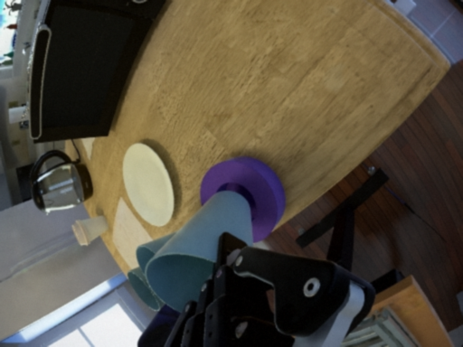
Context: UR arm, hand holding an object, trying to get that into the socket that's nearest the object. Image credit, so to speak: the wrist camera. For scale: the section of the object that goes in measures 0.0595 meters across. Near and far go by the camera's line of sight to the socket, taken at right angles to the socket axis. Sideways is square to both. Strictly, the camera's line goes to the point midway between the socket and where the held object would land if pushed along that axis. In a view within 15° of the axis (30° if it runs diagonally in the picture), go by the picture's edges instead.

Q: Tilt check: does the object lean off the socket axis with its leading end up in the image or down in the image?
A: up
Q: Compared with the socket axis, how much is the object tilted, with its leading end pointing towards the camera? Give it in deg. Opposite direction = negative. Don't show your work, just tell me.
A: -13
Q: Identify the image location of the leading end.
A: (229,209)
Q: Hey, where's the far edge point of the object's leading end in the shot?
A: (215,220)
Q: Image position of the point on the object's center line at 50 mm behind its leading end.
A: (220,234)
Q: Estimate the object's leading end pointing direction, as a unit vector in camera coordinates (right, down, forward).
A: [0.17, -0.36, 0.91]
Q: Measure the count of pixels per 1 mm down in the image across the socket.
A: 0.8
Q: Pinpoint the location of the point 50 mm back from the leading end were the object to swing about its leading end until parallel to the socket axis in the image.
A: (203,227)
